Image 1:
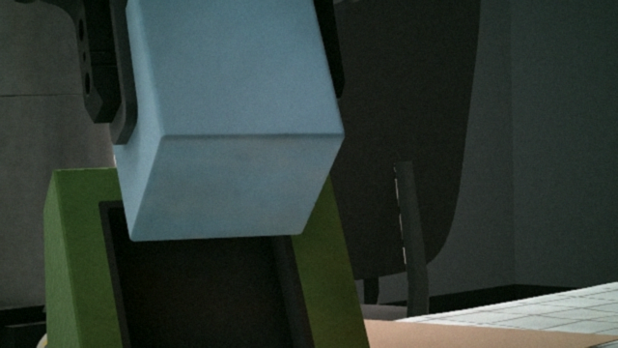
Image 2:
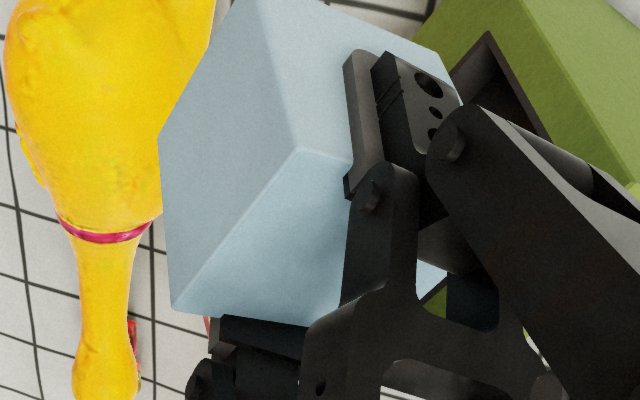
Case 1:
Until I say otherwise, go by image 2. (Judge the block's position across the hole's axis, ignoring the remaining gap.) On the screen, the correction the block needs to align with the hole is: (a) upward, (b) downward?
(a) upward
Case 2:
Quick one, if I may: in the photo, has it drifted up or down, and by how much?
Down, 10.9 mm
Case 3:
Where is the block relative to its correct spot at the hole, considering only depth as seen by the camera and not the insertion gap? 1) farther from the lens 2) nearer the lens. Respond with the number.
2
